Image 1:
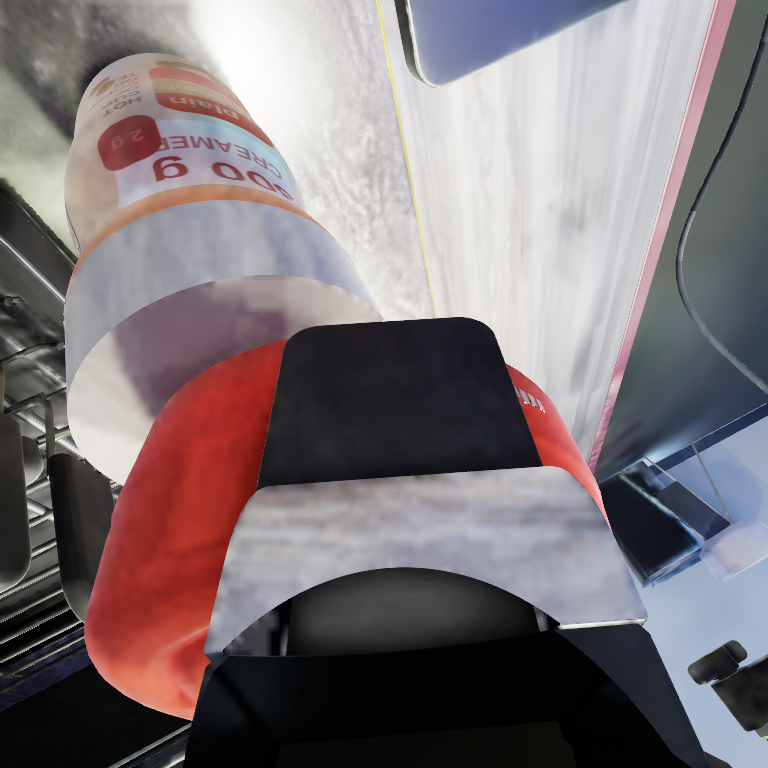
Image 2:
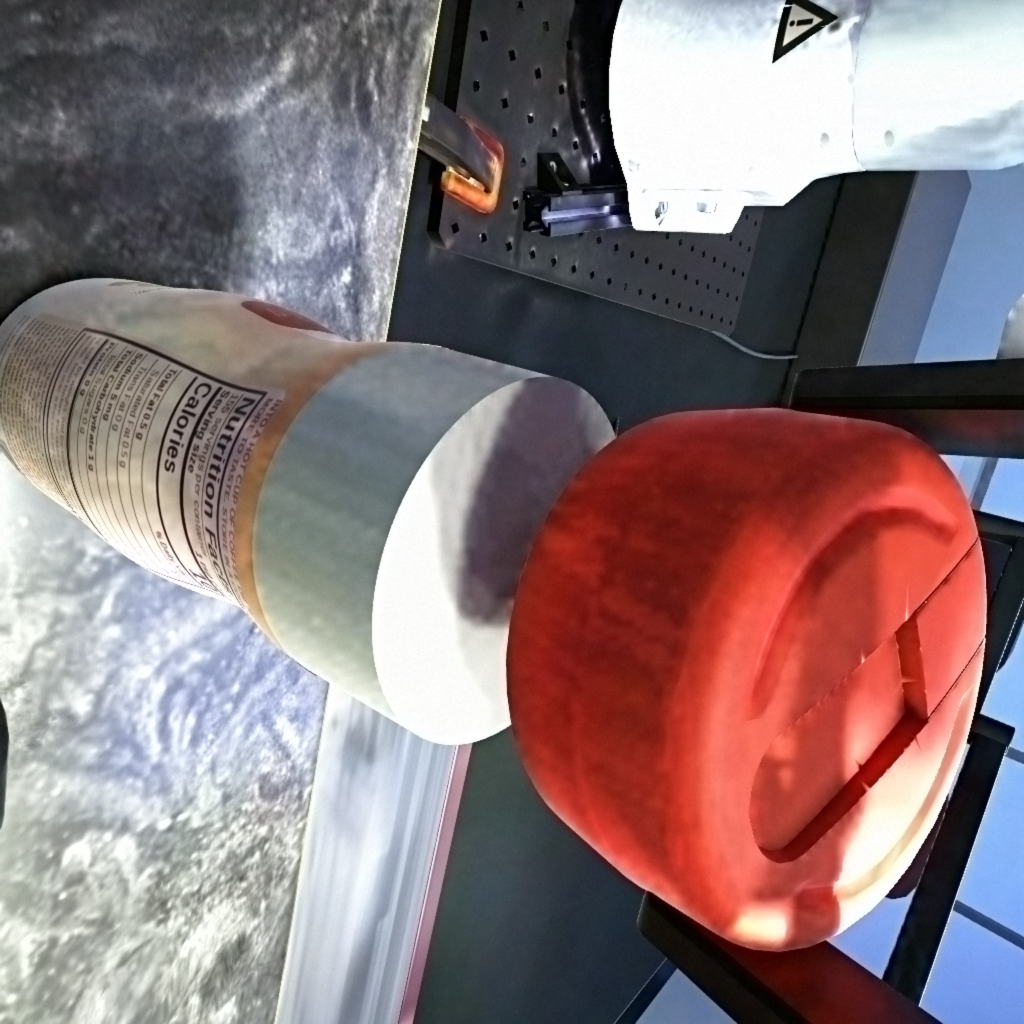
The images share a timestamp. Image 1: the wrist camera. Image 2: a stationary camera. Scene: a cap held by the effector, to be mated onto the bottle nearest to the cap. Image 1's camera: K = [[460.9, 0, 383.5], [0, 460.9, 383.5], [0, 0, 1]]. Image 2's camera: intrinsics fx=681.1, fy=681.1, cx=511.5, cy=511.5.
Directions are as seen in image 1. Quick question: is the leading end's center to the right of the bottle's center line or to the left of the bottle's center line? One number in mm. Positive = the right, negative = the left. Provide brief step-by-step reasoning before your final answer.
Leading end at (363,485), bottle at (258,409)
Gap along the axis ≈ 25.6 mm
Pushed straight on, it lands at (322,392)
Its miss has a component of 65.8 px to the right
Scale that way ≈ 4.66 px/mm
Offset = 65.8 / 4.66 = 14.1 mm
=> 14.1

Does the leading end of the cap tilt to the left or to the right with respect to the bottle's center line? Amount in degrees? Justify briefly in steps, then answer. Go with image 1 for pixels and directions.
Leading end at (363,485)
10 mm back along its center line: (365,533)
If it were straight, that would be at (384,531)
The difference has a component of 18.5 px to the left
At about 5.78 px/mm, that's 18.5 / 5.78 = 3.2 mm
Its tail end leans asin(3.2 / 10) = 19° that way, so its leading end points to the right
=> Right, 19°

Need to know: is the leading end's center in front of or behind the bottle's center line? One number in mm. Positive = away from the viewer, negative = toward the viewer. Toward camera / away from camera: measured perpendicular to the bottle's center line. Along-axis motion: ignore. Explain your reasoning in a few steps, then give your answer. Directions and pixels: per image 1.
Image 1: leading end at (363,485), bottle at (258,409)
Image 2: leading end at (685,632), bottle at (525,567)
Let g be the gap along the axis, d the offset away from image 1's camera, and s the offset to the right in image 1
s ≈ 14.1 mm
In image 1 it looks 19.5 mm out along the axis: 0.75 g + 0.66 d - 0.06 s = 19.5
In image 2 it looks -0.9 mm across the axis (down is positive): 0.98 d - 0.2 s = -0.9
Solving: g = 25.4 mm, d = 2.0 mm
=> 2.0

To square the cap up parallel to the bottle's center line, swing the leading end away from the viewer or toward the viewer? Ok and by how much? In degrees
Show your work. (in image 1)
If it were straight, the cap would be seen about 61° from end-on
It's seen about 55° from end-on
Its tail end leans 61 - 55 = 6° toward the viewer, so its leading end points away from the viewer
=> Toward, 6°

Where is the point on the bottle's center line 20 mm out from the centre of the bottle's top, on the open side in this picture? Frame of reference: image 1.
(281,485)

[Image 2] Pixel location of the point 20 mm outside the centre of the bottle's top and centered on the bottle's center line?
(623,610)

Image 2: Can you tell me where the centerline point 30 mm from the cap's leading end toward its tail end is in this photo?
(859,696)

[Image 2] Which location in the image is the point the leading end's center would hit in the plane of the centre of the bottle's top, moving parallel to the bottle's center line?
(564,579)

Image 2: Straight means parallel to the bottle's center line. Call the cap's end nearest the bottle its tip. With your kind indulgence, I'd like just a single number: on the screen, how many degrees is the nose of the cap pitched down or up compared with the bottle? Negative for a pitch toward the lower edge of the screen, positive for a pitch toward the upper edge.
-3°

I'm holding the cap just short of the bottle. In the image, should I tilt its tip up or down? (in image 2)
Up
